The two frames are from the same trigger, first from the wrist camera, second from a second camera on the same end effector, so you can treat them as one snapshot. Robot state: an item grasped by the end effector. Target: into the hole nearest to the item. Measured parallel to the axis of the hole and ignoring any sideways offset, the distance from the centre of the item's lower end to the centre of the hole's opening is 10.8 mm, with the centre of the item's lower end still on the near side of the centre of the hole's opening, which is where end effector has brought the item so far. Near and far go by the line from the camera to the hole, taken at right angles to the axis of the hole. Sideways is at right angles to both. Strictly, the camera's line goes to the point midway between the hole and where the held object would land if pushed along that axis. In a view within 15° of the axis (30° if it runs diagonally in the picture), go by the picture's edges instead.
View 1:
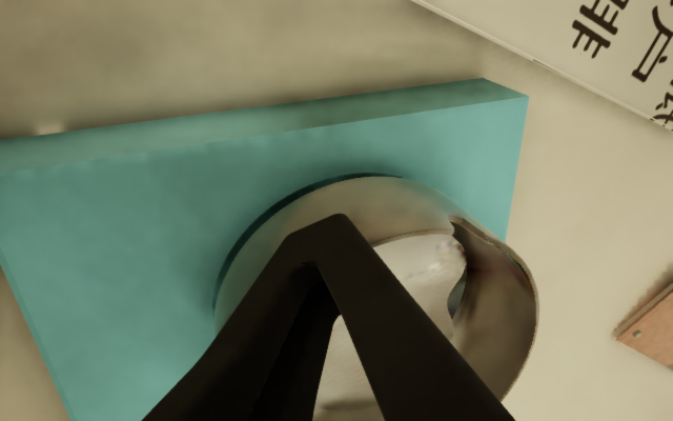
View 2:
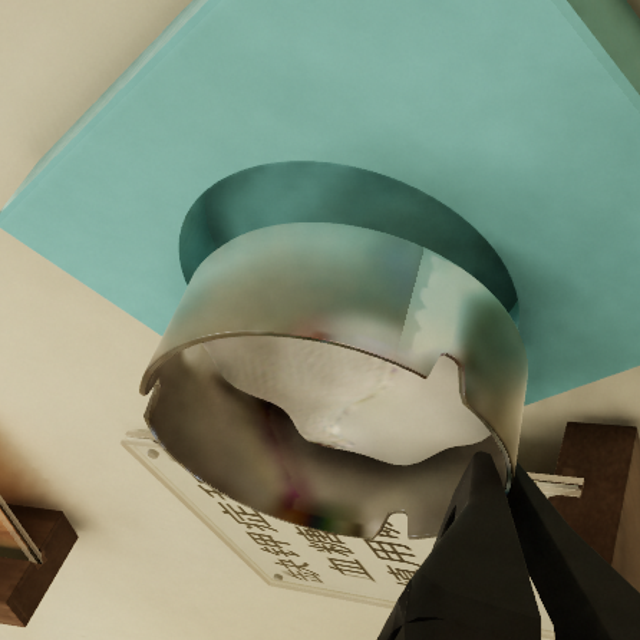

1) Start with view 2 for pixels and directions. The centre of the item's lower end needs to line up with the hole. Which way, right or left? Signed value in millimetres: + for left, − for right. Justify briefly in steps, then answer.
Leading end at (358, 345), hole at (347, 299)
Gap along the axis ≈ 10.8 mm
Pushed straight in, it lands at (368, 311)
Its miss has a component of 23.8 px right
Scale that way ≈ 4.11 px/mm
Offset = 23.8 / 4.11 = 5.8 mm
Answer: 5.8
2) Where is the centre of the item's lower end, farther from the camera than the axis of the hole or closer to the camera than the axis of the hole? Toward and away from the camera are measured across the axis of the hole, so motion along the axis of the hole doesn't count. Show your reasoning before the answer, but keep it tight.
View 2: leading end at (358, 345), hole at (347, 299)
View 1: leading end at (354, 300), hole at (346, 294)
Let g be the gap along the axis, d the offset away from view 2's camera, and s the offset to the right in view 2
s ≈ 5.8 mm
In view 2 it looks 9.5 mm out along the axis: 0.78 g + 0.63 d - 0.01 s = 9.5
In view 1 it looks 1.0 mm across the axis (right is positive): 0.99 d - 0.16 s = 1.0
Solving: g = 10.7 mm, d = 1.9 mm
Answer: Farther
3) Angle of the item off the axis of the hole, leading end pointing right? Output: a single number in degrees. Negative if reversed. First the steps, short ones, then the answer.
Leading end at (358, 345)
30 mm back along its center line: (325, 452)
If it were straight, that would be at (324, 452)
The difference has a component of 1.0 px right
At about 4.66 px/mm, that's 1.0 / 4.66 = 0.2 mm
Its back end leans asin(0.2 / 30) = 0° that way
Answer: 0
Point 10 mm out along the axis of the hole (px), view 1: (357, 313)
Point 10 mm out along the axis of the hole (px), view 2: (337, 330)
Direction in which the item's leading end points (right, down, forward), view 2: [0.17, -0.77, 0.62]
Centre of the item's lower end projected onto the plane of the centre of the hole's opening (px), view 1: (342, 280)
